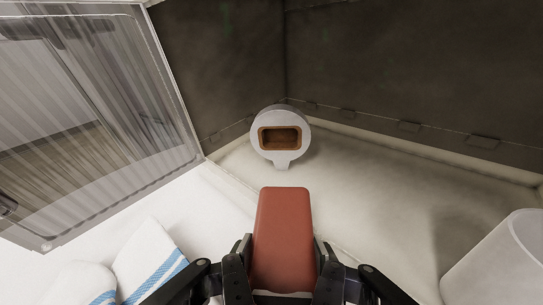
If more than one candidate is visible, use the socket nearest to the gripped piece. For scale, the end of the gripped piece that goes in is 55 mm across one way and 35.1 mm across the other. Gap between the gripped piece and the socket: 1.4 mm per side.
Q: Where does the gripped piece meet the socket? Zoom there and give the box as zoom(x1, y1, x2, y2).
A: zoom(170, 65, 410, 305)
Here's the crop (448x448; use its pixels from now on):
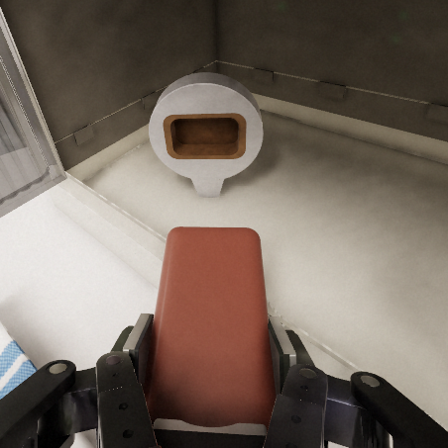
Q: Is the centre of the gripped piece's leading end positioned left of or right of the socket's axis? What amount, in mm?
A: right, 13 mm
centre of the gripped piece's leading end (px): [213, 238]
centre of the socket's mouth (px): [204, 137]
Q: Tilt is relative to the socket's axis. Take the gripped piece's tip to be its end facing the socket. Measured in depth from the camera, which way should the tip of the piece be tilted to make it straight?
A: Away from the camera
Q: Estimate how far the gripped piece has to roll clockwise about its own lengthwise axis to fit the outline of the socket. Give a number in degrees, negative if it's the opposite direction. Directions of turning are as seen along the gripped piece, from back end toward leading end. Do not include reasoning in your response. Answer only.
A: -1
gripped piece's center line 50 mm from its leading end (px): [211, 323]
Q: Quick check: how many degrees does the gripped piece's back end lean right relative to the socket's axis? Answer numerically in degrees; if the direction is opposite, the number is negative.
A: 2
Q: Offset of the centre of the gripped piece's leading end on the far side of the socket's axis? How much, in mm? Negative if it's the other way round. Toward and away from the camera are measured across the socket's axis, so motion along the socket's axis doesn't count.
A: 10
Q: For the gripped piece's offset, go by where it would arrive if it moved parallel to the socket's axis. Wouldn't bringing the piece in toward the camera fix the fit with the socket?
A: Yes
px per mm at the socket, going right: 1.2
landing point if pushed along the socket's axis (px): [219, 148]
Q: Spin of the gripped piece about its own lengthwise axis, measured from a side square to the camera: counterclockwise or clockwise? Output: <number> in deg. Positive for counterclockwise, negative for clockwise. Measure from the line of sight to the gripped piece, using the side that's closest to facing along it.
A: 3
